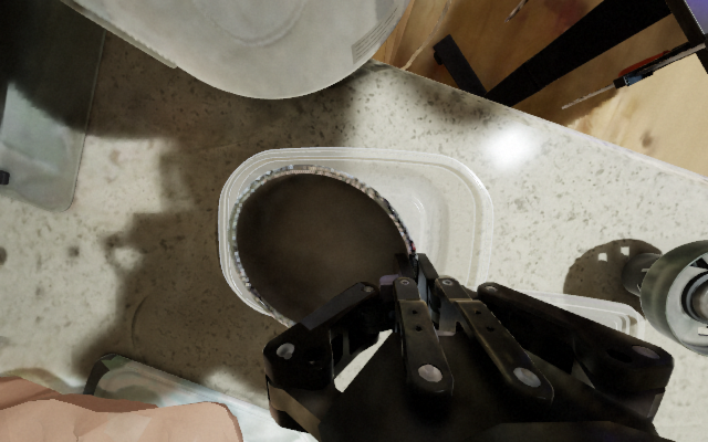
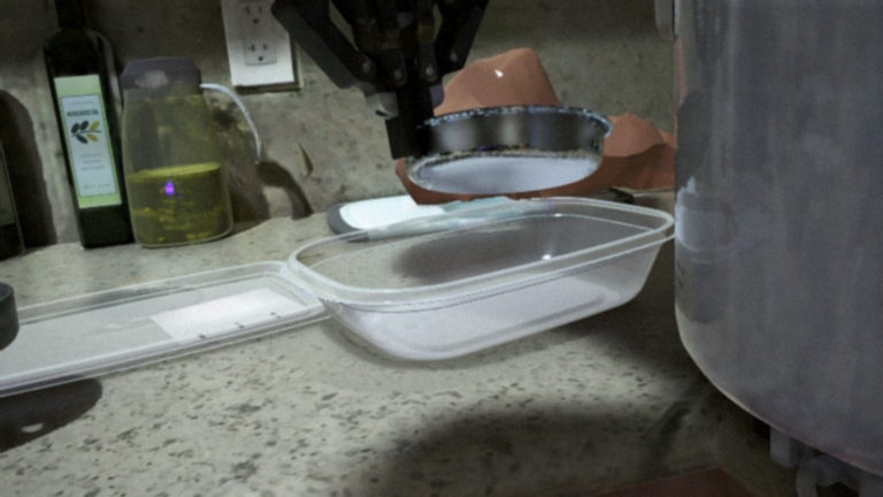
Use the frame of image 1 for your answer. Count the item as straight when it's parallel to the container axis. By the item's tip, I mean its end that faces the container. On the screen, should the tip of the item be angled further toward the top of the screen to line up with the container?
No
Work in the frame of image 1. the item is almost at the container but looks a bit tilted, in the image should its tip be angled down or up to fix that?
its tip should be angled down.
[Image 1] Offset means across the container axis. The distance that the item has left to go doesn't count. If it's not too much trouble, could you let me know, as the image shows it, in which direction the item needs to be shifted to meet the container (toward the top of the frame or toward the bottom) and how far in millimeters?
Toward the bottom of the frame, 2.5 mm
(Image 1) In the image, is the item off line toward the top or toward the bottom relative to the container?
Toward the top
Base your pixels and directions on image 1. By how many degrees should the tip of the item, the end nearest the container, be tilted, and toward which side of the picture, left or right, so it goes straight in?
12° to the left
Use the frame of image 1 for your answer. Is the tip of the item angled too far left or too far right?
Too far right
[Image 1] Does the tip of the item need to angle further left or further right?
Further left
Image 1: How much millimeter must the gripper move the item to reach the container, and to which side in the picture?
15.1 mm to the right
